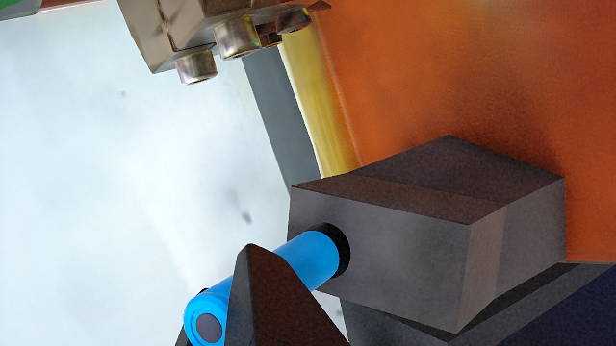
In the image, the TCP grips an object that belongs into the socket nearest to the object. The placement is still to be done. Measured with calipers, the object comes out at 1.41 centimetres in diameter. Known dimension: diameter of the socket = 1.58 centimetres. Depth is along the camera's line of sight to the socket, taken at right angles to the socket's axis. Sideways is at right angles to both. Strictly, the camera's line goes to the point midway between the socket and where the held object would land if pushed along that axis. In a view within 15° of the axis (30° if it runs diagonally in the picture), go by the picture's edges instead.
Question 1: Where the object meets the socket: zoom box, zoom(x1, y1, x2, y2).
zoom(260, 210, 370, 320)
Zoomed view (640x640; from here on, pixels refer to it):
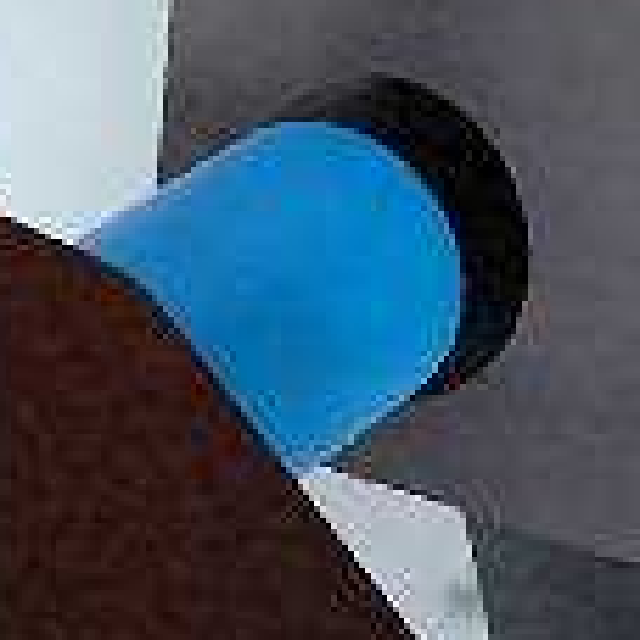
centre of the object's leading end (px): (332, 261)
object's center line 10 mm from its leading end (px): (232, 329)
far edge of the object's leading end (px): (216, 309)
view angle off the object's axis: 33°
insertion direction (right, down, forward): [0.54, -0.11, 0.84]
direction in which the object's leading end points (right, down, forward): [0.46, -0.20, 0.87]
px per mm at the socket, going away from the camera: 17.5
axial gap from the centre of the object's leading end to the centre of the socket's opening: 3.6 mm
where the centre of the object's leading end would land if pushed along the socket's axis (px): (371, 245)
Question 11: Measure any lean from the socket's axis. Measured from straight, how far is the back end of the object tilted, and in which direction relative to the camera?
2°, toward the camera
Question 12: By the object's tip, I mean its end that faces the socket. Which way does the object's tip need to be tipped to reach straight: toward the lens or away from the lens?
Toward the lens, by 2°.
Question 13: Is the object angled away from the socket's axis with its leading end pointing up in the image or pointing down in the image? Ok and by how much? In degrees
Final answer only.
up, 6°
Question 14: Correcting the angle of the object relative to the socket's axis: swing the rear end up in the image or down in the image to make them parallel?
up
